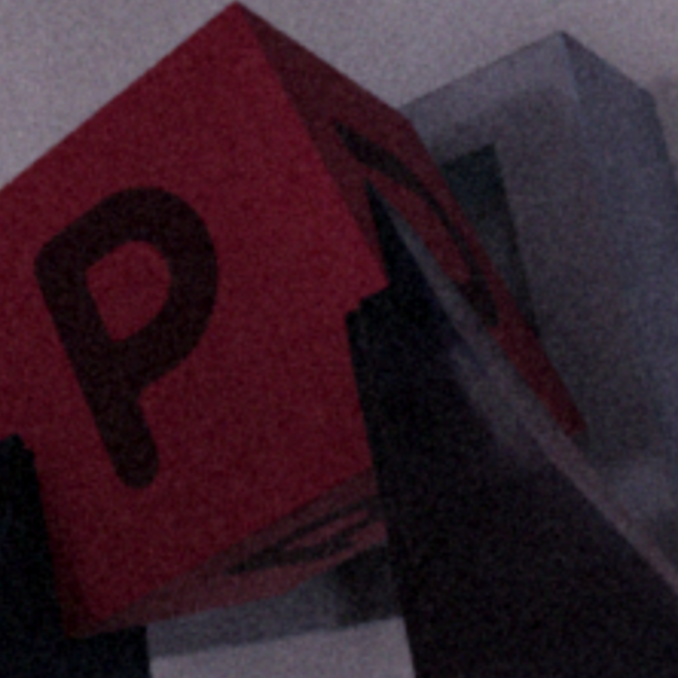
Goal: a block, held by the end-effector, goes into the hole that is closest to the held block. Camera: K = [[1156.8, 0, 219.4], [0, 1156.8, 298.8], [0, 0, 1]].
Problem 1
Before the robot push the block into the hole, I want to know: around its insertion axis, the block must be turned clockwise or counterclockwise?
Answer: Clockwise

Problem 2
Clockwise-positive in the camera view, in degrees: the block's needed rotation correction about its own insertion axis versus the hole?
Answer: 15°

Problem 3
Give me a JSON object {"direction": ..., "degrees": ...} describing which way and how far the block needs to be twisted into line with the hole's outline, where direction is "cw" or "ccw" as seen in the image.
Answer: {"direction": "cw", "degrees": 15}

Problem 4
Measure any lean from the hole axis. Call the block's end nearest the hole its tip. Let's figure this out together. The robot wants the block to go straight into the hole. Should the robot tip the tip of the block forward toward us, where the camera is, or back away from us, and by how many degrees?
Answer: Forward toward us, 11 degrees.

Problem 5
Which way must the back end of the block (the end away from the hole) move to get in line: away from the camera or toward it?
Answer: Away from the camera

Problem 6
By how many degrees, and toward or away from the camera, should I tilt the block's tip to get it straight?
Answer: 11 degrees, toward the camera.

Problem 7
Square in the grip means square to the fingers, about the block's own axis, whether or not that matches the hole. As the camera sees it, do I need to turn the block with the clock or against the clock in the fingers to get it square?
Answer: with

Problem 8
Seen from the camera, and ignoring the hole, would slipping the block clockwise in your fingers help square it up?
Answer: Yes
